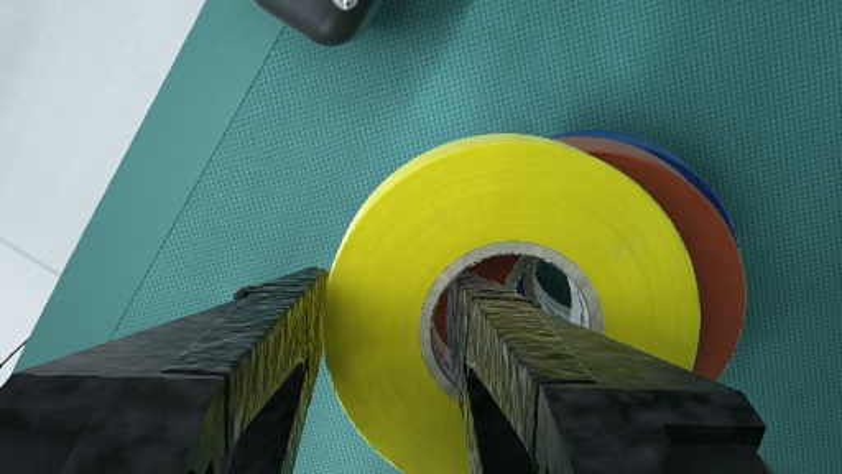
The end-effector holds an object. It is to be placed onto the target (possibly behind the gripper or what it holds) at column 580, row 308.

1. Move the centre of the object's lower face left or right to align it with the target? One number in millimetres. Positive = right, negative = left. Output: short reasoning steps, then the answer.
Leading end at [501, 304], target at [580, 308]
Gap along the axis ≈ 8.4 mm
Pushed straight on, it lands at [501, 291]
Its miss has a component of 76.2 px left
Scale that way ≈ 4.29 px/mm
Offset = 76.2 / 4.29 = 17.8 mm
Answer: 17.8
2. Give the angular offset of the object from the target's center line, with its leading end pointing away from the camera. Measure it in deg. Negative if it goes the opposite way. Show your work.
If it were straight, the object would be seen about 21° from end-on
It's seen about 18° from end-on
Its tail end leans 21 - 18 = 3° towards the camera, so its leading end points away from the camera
Answer: 3
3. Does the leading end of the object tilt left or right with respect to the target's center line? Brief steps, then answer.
Leading end at [501, 304]
10 mm back along its center line: [506, 317]
If it were straight, that would be at [501, 321]
The difference has a component of 5.3 px right
At about 4.71 px/mm, that's 5.3 / 4.71 = 1.1 mm
Its tail end leans asin(1.1 / 10) = 6° that way, so its leading end points left
Answer: left
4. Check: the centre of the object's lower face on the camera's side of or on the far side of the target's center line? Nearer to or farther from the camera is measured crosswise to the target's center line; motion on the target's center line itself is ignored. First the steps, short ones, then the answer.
Leading end at [501, 304], target at [580, 308]
Gap along the axis ≈ 8.4 mm
Pushed straight on, it lands at [501, 291]
Its miss has a component of 26.3 px towards the camera
Scale that way ≈ 3.98 px/mm
Offset = 26.3 / 3.98 = 6.6 mm
Answer: camera's side
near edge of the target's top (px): [561, 150]
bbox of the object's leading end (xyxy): [332, 134, 670, 459]
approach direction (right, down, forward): [0.10, -0.28, 0.95]
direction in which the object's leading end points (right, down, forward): [0.00, -0.21, 0.98]
